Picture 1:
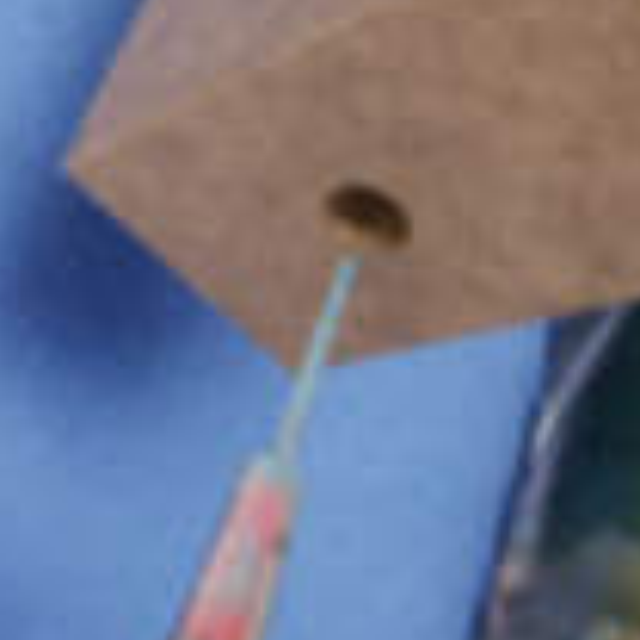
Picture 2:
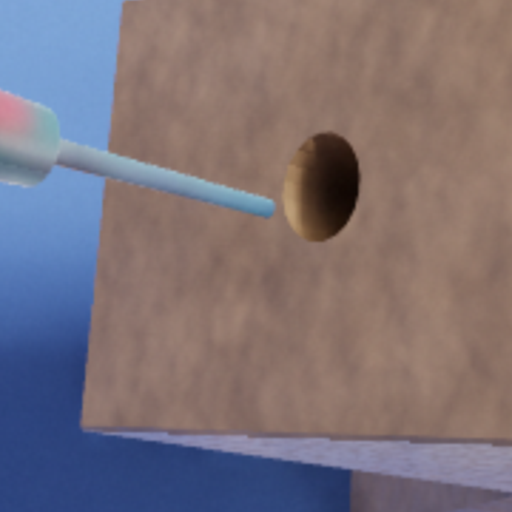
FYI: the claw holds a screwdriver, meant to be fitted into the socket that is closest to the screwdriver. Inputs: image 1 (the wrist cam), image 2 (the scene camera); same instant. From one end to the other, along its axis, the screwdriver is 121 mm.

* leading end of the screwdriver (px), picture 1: x=350, y=263
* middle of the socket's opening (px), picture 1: x=367, y=218
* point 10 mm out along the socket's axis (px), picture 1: x=330, y=324
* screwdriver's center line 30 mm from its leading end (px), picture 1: x=228, y=609
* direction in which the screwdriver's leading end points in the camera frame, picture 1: [0.34, -0.86, 0.37]
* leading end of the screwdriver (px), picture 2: x=268, y=208
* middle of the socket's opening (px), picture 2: x=321, y=186
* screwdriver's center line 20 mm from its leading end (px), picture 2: x=25, y=143
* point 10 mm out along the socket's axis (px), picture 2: x=207, y=156
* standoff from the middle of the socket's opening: 2.3 mm
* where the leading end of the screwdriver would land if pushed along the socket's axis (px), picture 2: x=293, y=215
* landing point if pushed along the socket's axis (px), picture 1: x=358, y=239

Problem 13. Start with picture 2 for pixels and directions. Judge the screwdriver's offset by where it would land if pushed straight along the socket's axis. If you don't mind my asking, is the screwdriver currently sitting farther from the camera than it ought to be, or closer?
farther

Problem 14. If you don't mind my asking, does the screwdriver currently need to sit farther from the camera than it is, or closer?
closer

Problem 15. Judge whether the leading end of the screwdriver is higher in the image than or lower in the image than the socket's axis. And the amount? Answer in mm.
lower, 2.2 mm
